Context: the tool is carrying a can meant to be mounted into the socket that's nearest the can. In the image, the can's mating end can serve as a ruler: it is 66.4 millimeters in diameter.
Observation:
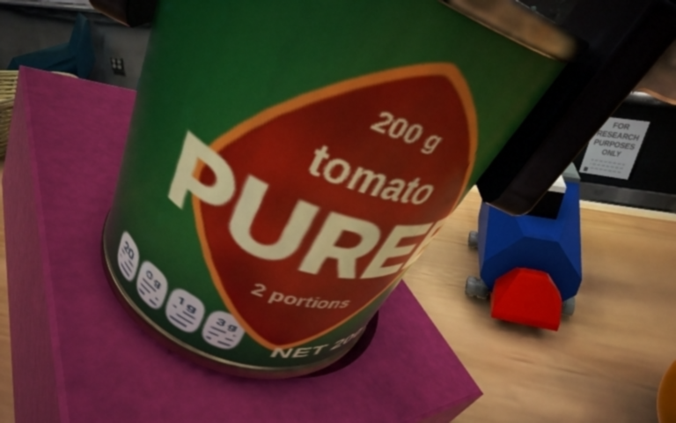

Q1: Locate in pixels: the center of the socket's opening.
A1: x=266, y=257
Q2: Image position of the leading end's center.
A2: x=249, y=257
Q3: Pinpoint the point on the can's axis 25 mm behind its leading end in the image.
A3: x=286, y=179
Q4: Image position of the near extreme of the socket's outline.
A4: x=211, y=356
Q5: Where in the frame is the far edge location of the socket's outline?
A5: x=298, y=199
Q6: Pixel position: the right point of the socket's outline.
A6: x=378, y=320
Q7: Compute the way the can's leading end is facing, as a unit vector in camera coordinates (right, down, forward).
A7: [-0.43, 0.73, 0.52]
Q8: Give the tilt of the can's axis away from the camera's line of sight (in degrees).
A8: 48
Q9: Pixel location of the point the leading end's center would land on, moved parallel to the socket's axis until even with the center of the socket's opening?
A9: x=245, y=264
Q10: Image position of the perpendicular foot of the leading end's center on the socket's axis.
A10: x=270, y=250
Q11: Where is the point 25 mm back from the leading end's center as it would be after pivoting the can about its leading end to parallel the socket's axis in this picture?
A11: x=293, y=180
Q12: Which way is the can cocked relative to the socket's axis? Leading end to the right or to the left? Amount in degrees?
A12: 3 degrees right
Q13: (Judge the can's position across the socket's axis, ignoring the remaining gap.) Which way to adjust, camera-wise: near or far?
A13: Far.
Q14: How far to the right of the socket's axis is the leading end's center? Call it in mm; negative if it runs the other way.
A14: -4
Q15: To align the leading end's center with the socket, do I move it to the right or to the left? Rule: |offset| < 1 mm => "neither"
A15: Right
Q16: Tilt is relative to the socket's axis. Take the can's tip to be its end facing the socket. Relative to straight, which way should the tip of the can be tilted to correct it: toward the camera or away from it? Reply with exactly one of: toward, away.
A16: toward
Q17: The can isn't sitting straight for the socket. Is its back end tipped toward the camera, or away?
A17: Toward
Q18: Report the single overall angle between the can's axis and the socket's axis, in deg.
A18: 4
